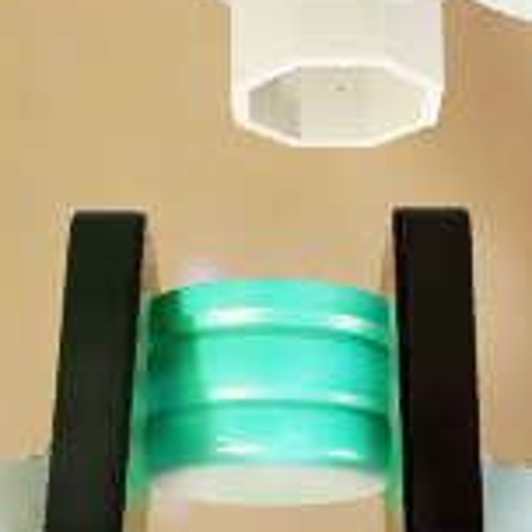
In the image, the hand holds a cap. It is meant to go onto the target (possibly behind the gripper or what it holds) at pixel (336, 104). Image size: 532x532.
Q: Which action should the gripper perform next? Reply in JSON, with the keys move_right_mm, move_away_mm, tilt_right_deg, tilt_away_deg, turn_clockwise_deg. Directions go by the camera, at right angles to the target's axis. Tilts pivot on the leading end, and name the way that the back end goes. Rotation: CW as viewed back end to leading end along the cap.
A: {"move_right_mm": 6.5, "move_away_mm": -12.1, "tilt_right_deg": 0, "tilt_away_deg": -1, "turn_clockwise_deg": 0}
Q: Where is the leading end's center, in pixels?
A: (267, 316)
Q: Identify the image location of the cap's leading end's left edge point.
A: (136, 317)
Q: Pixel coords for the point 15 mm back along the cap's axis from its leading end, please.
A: (267, 468)
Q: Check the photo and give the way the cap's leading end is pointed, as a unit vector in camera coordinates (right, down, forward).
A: [0.01, -0.97, 0.24]
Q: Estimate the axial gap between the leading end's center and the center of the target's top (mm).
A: 17 mm
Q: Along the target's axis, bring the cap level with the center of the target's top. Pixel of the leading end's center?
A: (268, 157)
